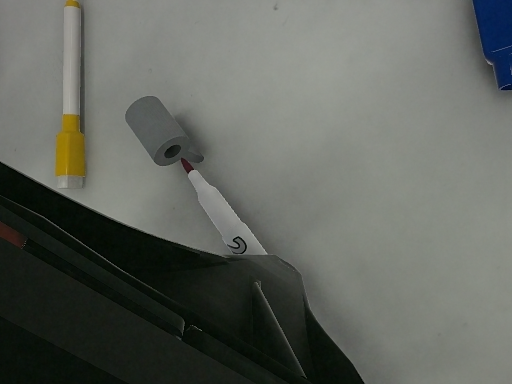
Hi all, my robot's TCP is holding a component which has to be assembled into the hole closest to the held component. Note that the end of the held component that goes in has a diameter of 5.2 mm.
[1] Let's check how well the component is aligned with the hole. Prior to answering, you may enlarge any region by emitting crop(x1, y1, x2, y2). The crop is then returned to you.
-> crop(140, 100, 240, 200)
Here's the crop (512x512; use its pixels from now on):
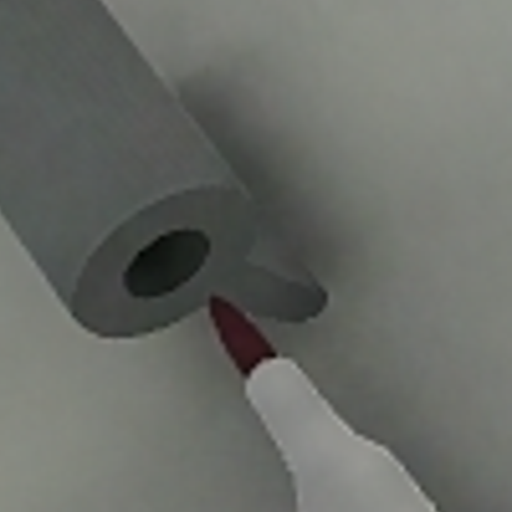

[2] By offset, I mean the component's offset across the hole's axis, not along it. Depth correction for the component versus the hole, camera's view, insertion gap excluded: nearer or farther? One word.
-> farther

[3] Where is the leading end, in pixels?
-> (210, 294)

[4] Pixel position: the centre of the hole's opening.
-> (167, 264)

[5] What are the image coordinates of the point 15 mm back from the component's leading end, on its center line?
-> (305, 428)

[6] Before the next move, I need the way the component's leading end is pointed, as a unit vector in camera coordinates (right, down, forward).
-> [-0.56, -0.73, 0.39]

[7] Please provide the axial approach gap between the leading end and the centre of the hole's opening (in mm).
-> 8.1

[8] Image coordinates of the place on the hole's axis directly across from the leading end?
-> (215, 331)

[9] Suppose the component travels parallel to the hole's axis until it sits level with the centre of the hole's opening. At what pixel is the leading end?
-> (160, 226)

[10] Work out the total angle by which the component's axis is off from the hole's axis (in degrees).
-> 1
